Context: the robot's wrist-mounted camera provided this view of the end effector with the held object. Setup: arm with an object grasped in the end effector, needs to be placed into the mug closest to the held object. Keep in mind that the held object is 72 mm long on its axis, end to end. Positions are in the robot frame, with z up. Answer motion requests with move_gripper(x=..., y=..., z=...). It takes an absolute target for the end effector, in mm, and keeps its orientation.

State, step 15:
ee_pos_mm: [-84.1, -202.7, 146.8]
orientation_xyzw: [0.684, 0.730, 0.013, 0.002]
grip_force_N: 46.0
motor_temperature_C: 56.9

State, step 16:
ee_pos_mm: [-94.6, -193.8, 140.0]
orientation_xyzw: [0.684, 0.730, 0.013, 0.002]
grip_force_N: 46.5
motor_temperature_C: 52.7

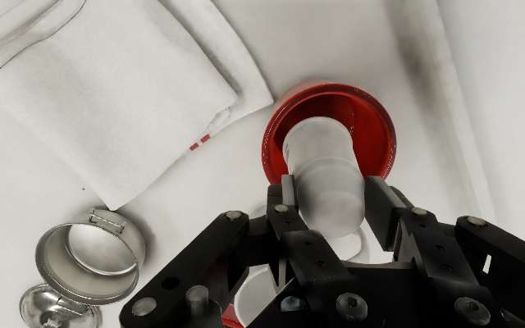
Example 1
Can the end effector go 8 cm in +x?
move_gripper(x=-14.6, y=-193.8, z=140.0)
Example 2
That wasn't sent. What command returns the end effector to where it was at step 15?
move_gripper(x=-84.1, y=-202.7, z=146.8)
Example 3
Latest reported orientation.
[0.684, 0.730, 0.013, 0.002]
